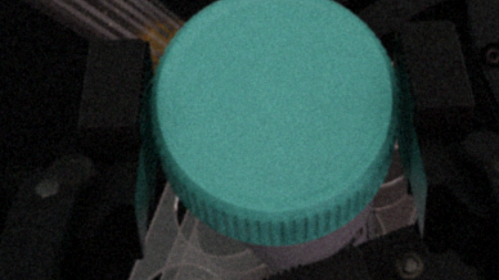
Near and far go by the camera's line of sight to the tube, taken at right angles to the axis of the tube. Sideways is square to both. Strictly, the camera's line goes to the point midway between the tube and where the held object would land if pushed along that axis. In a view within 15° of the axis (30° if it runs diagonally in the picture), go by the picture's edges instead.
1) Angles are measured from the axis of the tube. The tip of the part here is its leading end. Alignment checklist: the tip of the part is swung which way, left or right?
left

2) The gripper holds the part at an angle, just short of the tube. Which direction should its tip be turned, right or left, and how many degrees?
Right, 5 degrees

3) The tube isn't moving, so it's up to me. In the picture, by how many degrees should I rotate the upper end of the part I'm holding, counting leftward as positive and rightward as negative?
5°
